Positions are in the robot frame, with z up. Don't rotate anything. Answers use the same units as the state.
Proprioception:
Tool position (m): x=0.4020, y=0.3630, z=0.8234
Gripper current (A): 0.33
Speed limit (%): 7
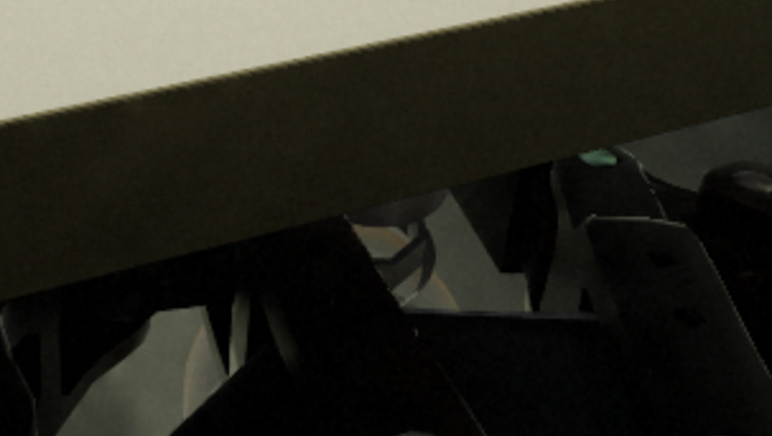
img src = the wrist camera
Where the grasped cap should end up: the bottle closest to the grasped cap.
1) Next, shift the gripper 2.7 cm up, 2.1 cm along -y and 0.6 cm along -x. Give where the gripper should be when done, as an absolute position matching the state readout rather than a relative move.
x=0.3960, y=0.3420, z=0.8504
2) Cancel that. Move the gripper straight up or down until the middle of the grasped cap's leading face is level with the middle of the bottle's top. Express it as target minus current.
x=0.0000, y=0.0000, z=-0.0060
